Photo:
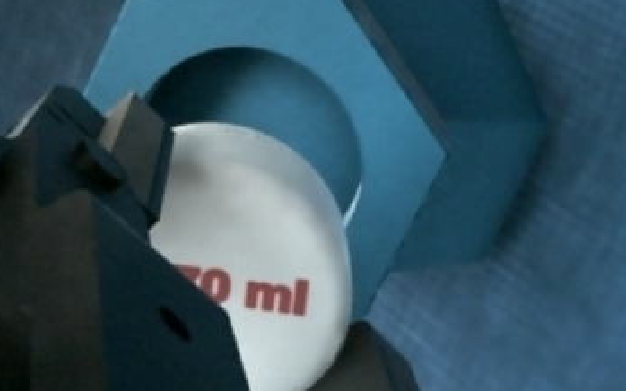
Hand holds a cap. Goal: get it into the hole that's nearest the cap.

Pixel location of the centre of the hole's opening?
(242, 163)

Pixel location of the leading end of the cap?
(218, 242)

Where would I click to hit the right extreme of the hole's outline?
(362, 168)

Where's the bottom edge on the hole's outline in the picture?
(241, 280)

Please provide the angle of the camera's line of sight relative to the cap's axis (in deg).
23.0°

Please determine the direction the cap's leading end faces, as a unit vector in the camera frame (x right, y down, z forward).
[0.09, -0.23, 0.97]

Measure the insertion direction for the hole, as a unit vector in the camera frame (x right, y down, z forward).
[0.18, -0.11, 0.98]

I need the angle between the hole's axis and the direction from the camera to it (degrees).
14.1°

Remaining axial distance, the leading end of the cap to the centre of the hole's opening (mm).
Unclear from nearly end-on: about 19 to 38 mm. A look from the side would settle it.

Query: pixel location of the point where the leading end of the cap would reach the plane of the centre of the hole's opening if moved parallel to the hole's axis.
(243, 194)

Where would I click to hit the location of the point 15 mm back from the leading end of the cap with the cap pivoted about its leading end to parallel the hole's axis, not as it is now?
(198, 278)

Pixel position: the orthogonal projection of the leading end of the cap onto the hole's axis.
(215, 207)

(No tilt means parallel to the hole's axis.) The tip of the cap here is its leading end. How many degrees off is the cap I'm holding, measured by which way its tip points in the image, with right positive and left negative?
-5.1°

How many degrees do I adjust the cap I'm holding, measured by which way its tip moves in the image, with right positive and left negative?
5.1°

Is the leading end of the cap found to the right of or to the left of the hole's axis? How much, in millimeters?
right, 0.3 mm

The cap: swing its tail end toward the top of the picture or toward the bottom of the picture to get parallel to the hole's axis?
up

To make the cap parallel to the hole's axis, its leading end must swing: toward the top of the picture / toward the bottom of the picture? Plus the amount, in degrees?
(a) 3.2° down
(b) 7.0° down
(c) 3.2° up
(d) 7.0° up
b

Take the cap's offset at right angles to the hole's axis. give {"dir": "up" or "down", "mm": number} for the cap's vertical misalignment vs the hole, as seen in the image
{"dir": "down", "mm": 4.5}

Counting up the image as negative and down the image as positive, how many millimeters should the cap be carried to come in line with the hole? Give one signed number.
-4.5 mm
